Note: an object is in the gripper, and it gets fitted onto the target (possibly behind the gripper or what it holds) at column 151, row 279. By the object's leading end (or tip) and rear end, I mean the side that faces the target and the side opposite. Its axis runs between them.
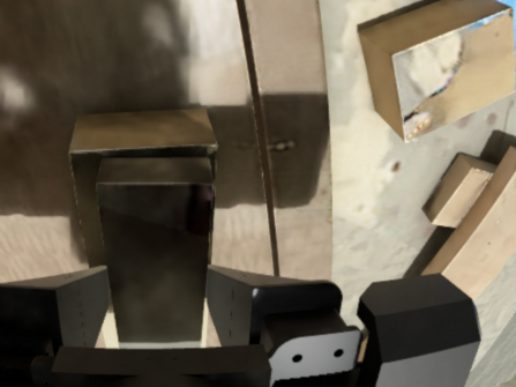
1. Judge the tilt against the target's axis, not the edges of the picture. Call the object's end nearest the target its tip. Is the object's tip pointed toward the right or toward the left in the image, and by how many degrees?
Toward the right, 4°
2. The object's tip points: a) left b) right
b
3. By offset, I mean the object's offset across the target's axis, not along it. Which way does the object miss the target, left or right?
right
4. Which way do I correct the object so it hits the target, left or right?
left
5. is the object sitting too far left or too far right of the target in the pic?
too far right
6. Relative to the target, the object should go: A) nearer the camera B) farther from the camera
B
